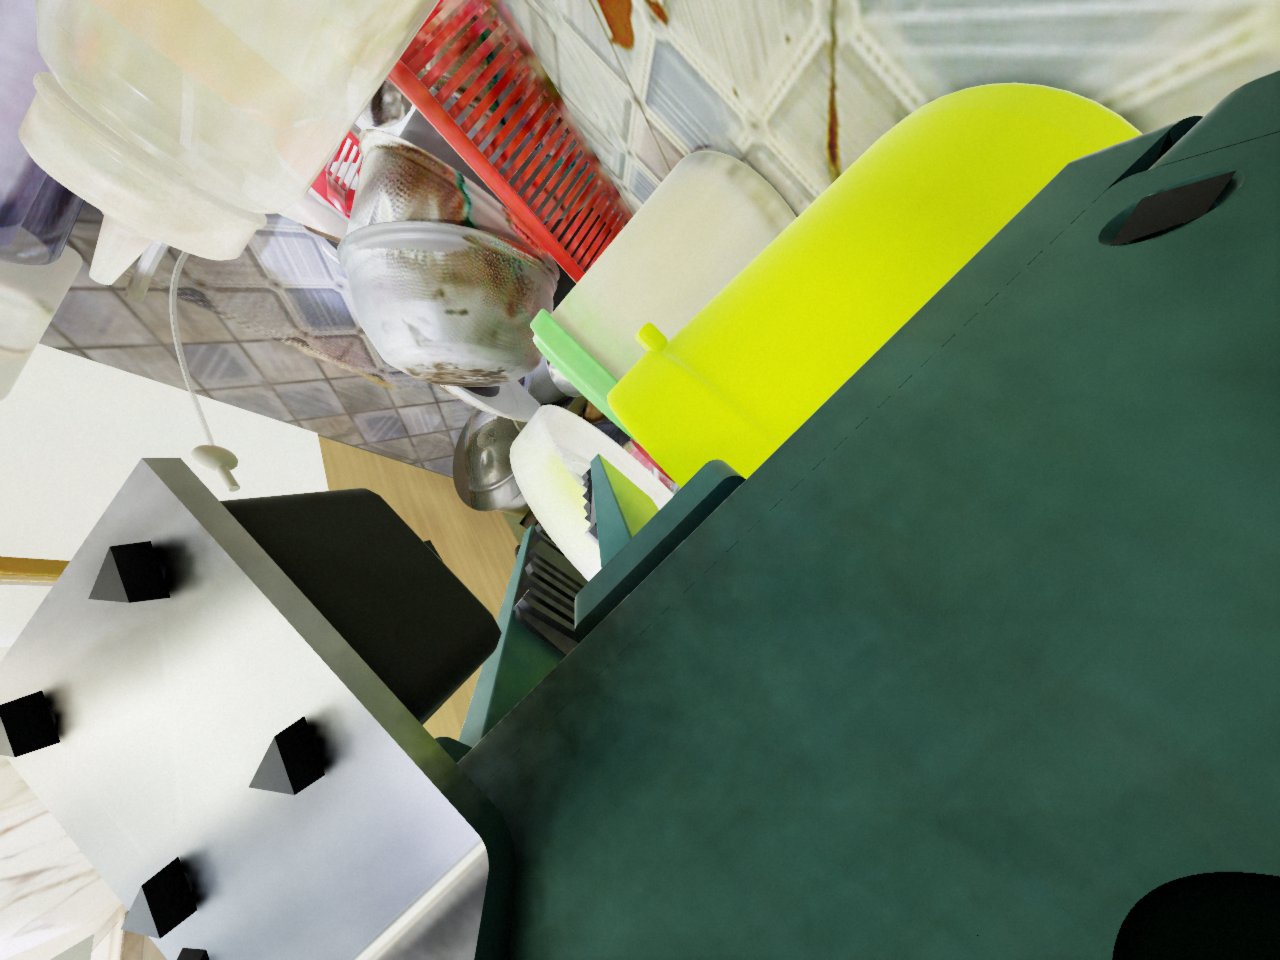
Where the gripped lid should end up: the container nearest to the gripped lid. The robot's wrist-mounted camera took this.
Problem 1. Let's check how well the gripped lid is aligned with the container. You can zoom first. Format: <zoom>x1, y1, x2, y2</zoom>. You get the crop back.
<zoom>440, 310, 940, 810</zoom>
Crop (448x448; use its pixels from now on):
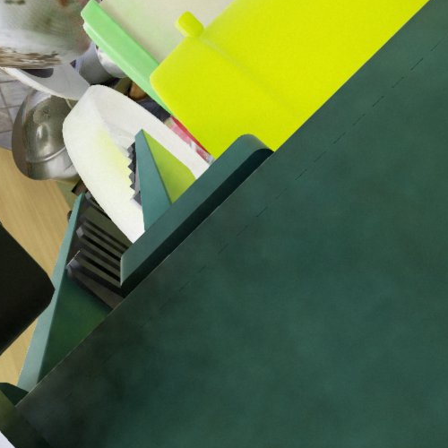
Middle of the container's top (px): [247, 171]
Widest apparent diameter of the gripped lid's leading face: 284 px
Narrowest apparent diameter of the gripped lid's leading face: 54 px
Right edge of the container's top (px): [348, 270]
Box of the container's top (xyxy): [148, 79, 355, 282]
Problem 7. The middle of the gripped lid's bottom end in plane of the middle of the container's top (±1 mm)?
No
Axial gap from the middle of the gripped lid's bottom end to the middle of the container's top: 19.1 mm
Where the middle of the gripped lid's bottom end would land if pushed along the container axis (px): [223, 147]
